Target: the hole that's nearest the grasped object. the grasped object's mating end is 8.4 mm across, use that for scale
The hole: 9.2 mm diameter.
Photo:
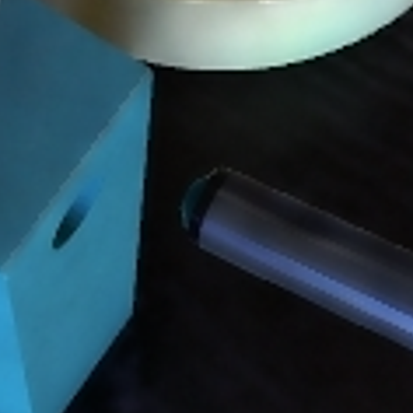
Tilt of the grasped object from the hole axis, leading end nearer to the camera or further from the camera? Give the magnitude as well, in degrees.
7° further
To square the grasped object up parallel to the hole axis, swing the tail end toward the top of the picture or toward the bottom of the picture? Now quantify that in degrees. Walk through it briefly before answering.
Leading end at [186, 194]
10 mm back along its center line: [276, 236]
If it were straight, that would be at [271, 248]
The difference has a component of 11.7 px toward the top of the picture
At about 10.16 px/mm, that's 11.7 / 10.16 = 1.2 mm
Its tail end leans asin(1.2 / 10) = 7° that way, so its leading end points toward the bottom of the picture
=> 7° down
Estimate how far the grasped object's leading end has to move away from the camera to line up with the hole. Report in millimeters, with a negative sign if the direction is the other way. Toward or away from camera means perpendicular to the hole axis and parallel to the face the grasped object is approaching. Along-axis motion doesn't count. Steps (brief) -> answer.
Leading end at [186, 194], hole at [78, 212]
Gap along the axis ≈ 8.0 mm
Pushed straight in, it lands at [120, 153]
Its miss has a component of 4.2 px further from the camera
Scale that way ≈ 1.99 px/mm
Offset = 4.2 / 1.99 = 2.1 mm
=> -2.1
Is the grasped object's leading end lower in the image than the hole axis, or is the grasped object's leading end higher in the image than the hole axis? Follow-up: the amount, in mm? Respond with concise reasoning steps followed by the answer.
Leading end at [186, 194], hole at [78, 212]
Gap along the axis ≈ 8.0 mm
Pushed straight in, it lands at [120, 153]
Its miss has a component of 72.0 px toward the top of the picture
Scale that way ≈ 9.86 px/mm
Offset = 72.0 / 9.86 = 7.3 mm
=> 7.3 mm higher
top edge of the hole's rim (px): [102, 173]
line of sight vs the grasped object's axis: 75°
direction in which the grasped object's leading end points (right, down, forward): [-0.84, -0.42, 0.35]
